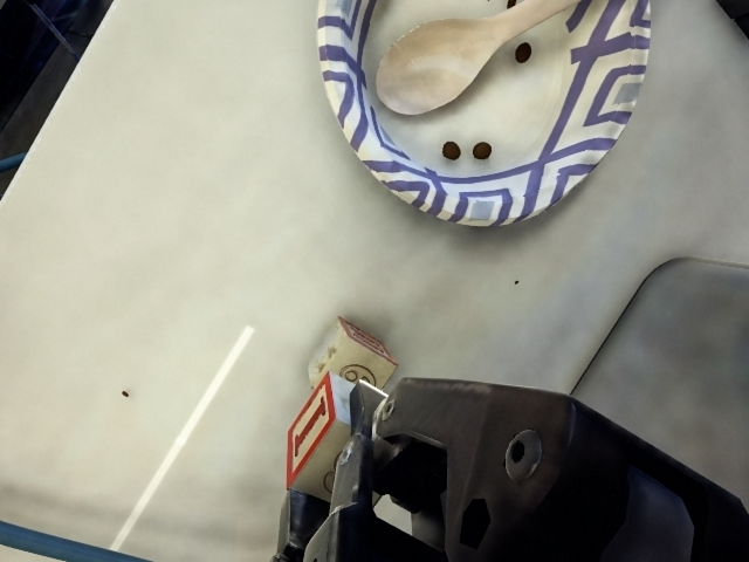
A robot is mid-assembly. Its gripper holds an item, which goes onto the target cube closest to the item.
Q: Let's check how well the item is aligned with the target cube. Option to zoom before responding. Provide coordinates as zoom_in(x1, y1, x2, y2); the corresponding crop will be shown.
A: zoom_in(190, 270, 390, 470)
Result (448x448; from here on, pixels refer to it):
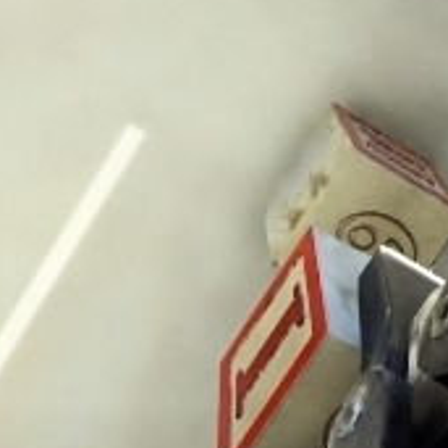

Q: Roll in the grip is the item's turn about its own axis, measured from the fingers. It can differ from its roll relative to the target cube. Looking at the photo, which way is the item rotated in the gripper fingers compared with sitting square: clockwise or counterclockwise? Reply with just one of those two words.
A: clockwise

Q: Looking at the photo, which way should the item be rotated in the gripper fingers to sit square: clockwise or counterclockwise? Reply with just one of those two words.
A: counterclockwise

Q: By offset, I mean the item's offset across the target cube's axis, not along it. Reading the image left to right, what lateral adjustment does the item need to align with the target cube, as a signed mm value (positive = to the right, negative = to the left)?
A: +11.1 mm

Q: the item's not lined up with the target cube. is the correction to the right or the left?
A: to the right
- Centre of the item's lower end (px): (339, 329)
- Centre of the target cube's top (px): (372, 239)
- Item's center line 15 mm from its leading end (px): (350, 386)
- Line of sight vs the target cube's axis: 26.9°
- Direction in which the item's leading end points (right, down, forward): [-0.19, -0.28, 0.94]
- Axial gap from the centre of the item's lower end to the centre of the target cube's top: 33.0 mm
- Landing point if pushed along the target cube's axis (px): (318, 246)
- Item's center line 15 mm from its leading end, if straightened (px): (352, 379)
